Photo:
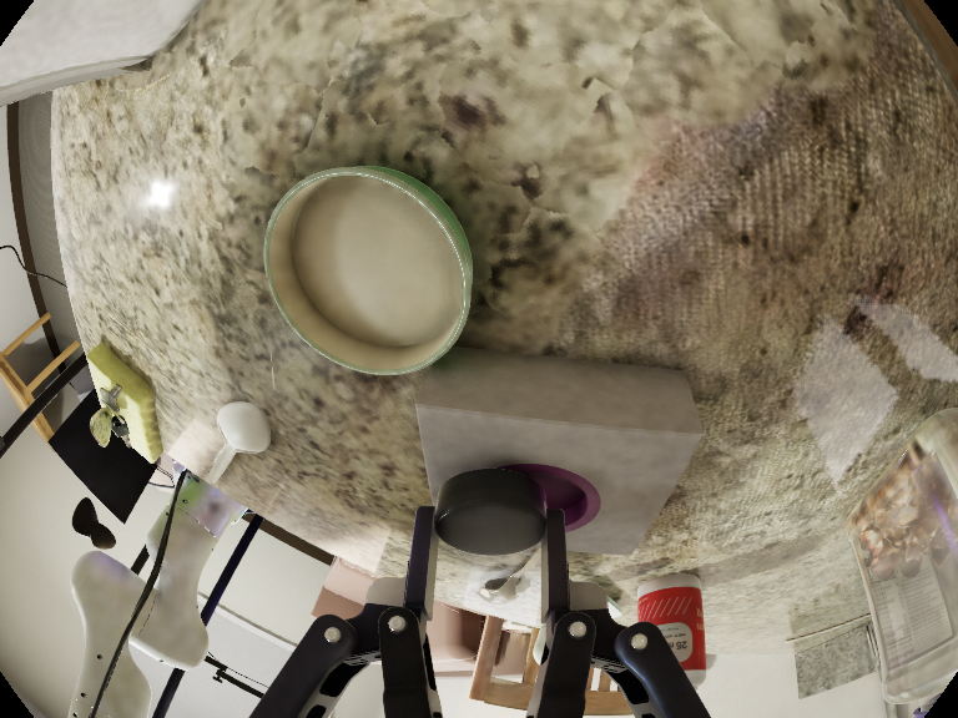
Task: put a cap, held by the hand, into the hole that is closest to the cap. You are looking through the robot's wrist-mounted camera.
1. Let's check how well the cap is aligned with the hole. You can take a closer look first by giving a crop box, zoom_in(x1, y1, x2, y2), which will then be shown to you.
zoom_in(310, 280, 620, 590)
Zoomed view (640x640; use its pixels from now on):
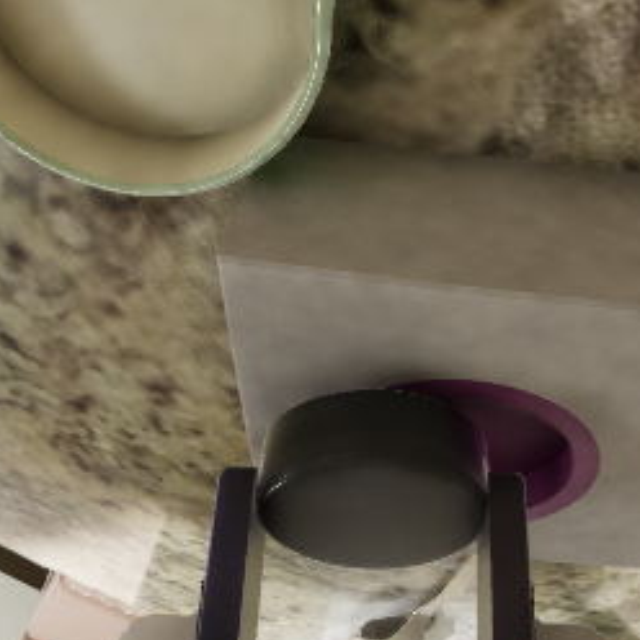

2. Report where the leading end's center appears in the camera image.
(374, 454)

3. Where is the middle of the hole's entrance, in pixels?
(462, 463)

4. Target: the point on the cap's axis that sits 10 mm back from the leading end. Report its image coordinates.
(373, 502)

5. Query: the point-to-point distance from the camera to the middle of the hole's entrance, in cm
15.5 cm

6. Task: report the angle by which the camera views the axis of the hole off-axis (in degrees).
58°

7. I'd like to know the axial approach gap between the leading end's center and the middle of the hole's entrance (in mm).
4.5 mm

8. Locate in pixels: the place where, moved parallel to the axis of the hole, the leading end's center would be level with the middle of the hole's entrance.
(379, 434)

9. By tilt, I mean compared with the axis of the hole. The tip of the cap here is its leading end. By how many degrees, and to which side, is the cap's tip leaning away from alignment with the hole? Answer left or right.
8 degrees, left

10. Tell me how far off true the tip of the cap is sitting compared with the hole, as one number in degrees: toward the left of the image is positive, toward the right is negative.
8°

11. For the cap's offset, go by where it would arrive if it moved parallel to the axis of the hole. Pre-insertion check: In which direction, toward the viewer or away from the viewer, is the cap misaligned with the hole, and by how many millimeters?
Toward the viewer, 5.6 mm

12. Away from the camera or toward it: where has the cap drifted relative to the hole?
Toward it
